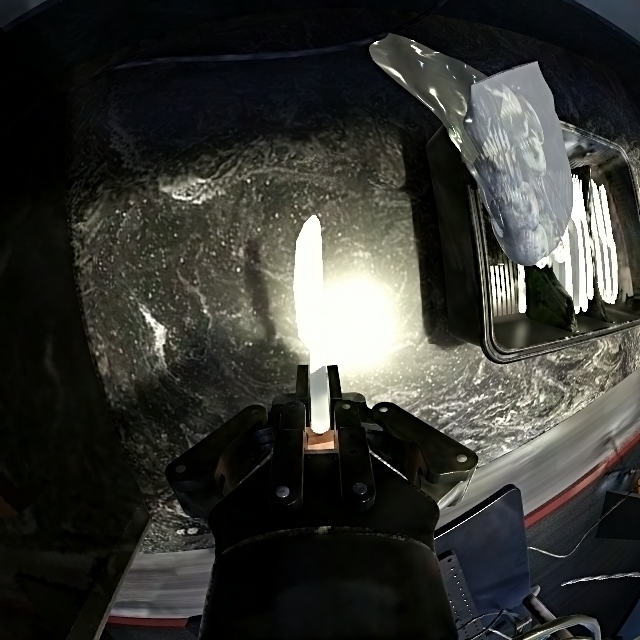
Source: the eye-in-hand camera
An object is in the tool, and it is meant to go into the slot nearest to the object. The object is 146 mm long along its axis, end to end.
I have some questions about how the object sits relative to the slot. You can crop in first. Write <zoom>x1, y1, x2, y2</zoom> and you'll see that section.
<zoom>280, 340, 380, 440</zoom>
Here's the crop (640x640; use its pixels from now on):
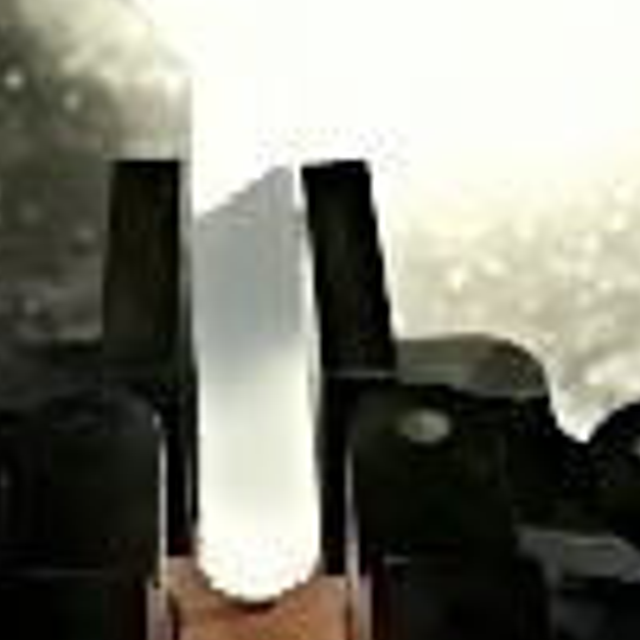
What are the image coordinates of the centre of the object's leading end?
(265, 591)
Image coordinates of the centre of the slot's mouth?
(216, 614)
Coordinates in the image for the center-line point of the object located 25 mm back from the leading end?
(251, 421)
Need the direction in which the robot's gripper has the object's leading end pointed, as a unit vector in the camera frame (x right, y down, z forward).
[0.06, 0.90, 0.42]
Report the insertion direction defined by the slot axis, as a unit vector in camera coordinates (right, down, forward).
[0.06, 0.90, 0.43]
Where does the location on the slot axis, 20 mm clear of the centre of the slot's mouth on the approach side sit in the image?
(202, 485)
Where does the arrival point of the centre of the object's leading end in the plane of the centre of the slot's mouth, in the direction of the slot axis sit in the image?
(268, 631)
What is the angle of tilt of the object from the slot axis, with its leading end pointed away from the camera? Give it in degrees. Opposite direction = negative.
-0.2
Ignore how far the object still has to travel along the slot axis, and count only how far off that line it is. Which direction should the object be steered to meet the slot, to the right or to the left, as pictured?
It should be steered to the left.
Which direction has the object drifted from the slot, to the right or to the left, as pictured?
It has drifted to the right.
